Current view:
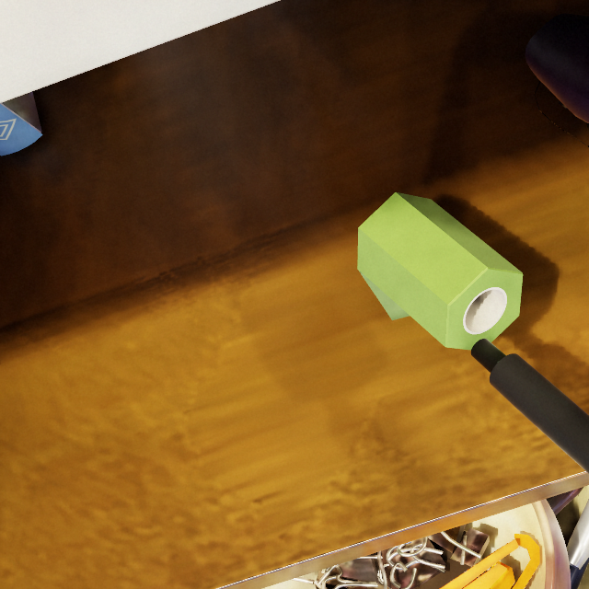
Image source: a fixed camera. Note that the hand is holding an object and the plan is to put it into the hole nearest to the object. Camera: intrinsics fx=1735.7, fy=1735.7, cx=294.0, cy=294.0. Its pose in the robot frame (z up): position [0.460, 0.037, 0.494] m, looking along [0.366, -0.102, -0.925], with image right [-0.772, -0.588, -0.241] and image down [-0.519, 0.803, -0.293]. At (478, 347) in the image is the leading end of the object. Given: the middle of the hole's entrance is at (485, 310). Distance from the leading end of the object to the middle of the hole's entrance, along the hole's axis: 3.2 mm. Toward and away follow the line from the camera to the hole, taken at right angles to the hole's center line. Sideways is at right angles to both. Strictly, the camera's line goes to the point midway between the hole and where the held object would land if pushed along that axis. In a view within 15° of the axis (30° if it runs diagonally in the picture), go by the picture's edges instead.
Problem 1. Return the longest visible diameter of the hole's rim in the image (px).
50
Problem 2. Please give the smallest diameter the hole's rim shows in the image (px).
30
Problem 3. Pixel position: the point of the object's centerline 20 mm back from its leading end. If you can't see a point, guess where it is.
(530, 392)
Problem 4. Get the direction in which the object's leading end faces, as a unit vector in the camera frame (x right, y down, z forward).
[-0.58, -0.55, 0.59]
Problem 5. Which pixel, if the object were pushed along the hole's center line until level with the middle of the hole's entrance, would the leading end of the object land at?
(471, 340)
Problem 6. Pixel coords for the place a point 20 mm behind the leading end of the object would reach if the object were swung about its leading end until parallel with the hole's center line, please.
(527, 389)
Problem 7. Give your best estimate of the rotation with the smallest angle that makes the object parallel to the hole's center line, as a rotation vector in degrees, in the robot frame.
[1, 5, 0]
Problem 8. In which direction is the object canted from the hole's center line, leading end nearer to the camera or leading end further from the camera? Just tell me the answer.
Nearer
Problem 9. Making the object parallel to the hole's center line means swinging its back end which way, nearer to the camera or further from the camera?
Nearer
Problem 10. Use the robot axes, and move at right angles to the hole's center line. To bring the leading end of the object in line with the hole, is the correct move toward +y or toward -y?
-y
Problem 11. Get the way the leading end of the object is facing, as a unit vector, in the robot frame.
[0.96, -0.16, -0.25]
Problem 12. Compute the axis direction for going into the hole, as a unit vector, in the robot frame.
[0.93, -0.16, -0.33]
